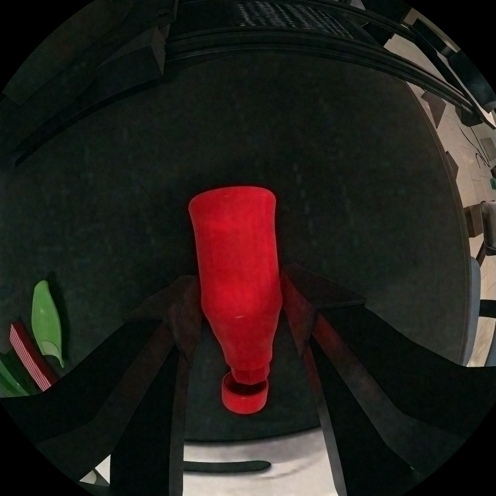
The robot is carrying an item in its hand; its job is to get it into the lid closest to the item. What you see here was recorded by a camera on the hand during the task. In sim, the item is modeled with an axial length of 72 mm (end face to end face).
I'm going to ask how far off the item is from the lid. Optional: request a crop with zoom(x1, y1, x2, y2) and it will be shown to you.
zoom(150, 240, 330, 420)
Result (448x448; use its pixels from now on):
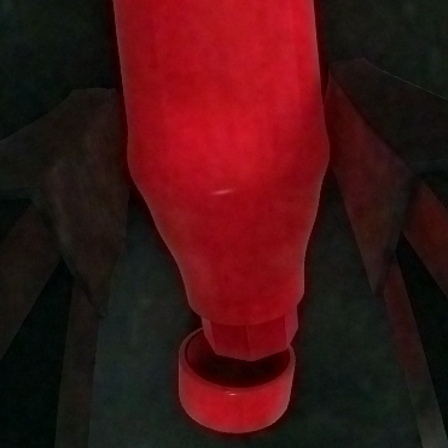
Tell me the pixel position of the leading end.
[251, 332]
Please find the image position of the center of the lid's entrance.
[237, 353]
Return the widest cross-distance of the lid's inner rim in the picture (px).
99
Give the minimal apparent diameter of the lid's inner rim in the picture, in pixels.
61
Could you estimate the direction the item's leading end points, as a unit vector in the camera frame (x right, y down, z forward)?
[0.10, 0.99, 0.06]
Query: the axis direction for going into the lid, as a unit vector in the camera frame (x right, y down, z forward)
[-0.06, 1.00, 0.05]
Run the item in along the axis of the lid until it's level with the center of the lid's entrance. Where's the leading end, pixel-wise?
[249, 353]
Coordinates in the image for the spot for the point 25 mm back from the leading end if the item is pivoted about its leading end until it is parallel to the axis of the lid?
[261, 204]
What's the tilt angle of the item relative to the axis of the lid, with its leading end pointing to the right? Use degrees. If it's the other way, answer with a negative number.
9
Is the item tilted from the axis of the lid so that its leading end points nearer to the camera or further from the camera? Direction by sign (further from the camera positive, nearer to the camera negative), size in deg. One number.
1
